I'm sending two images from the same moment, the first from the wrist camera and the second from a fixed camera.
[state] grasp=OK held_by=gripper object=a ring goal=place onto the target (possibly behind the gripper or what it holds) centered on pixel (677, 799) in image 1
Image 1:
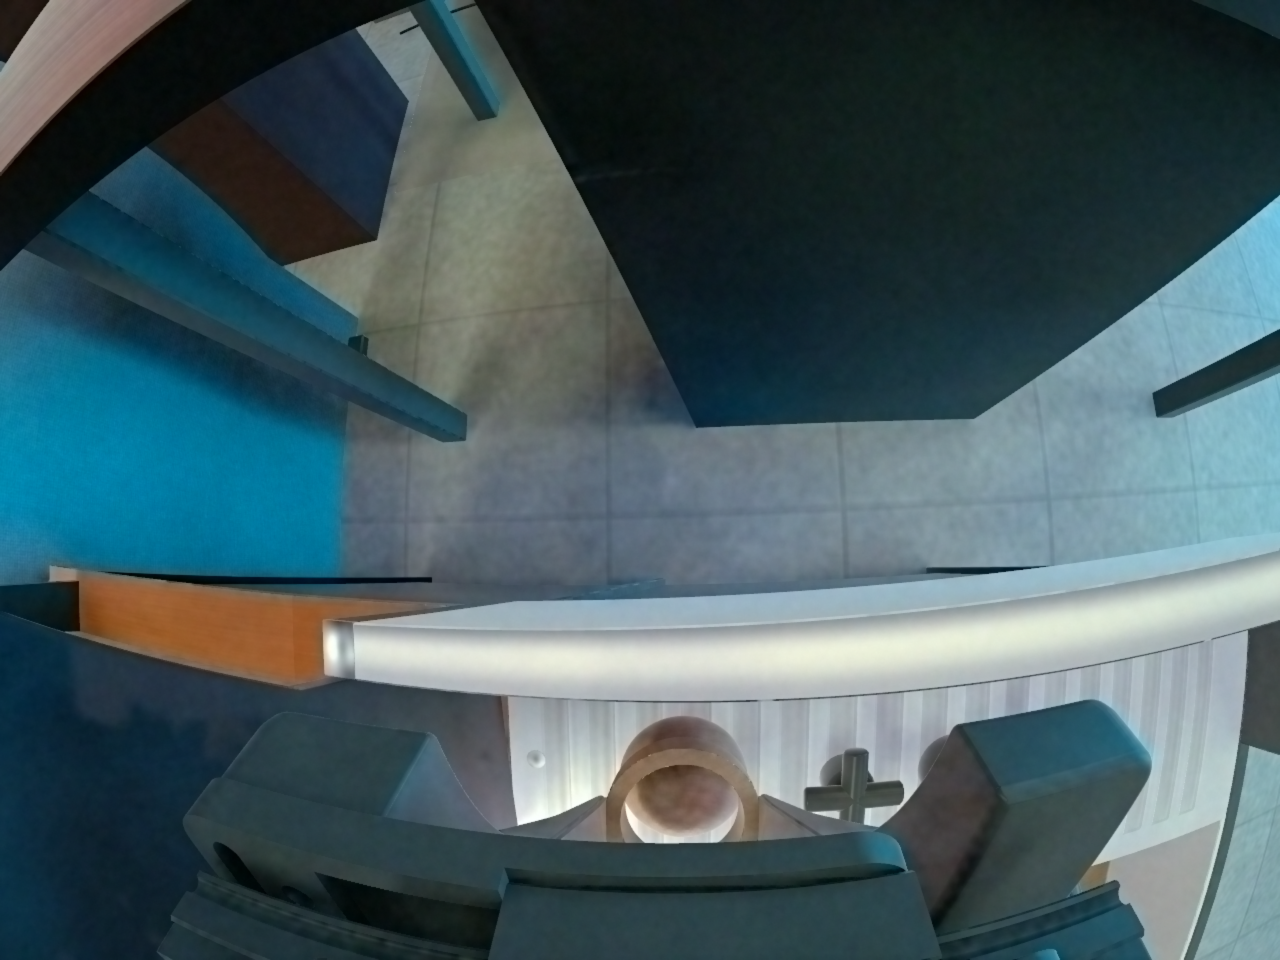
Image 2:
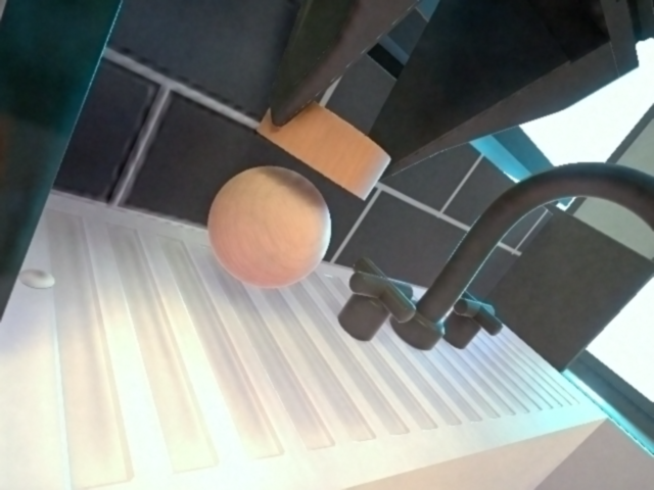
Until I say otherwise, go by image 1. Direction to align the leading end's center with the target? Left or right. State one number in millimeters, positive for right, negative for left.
-1.8
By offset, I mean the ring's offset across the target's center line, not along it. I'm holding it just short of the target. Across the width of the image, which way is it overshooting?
To the right.
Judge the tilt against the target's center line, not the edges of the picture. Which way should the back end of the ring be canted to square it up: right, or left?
It should be canted left.
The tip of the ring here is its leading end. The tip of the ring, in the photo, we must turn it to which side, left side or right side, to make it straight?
right
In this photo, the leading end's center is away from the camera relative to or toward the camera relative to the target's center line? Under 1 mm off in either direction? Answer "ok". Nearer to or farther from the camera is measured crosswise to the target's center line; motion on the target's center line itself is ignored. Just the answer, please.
ok
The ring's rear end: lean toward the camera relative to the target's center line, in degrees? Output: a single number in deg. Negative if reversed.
7
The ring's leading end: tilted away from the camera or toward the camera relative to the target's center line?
away
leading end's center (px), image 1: [681, 804]
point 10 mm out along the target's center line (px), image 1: [673, 813]
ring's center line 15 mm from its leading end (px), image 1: [682, 821]
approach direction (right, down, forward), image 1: [0.16, 0.14, 0.98]
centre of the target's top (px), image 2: [300, 176]
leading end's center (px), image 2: [311, 166]
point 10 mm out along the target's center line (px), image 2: [316, 149]
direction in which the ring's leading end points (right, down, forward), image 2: [-0.54, 0.83, 0.15]
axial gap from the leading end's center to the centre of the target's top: 4.4 mm
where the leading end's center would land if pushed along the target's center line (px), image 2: [304, 177]
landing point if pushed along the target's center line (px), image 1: [683, 799]
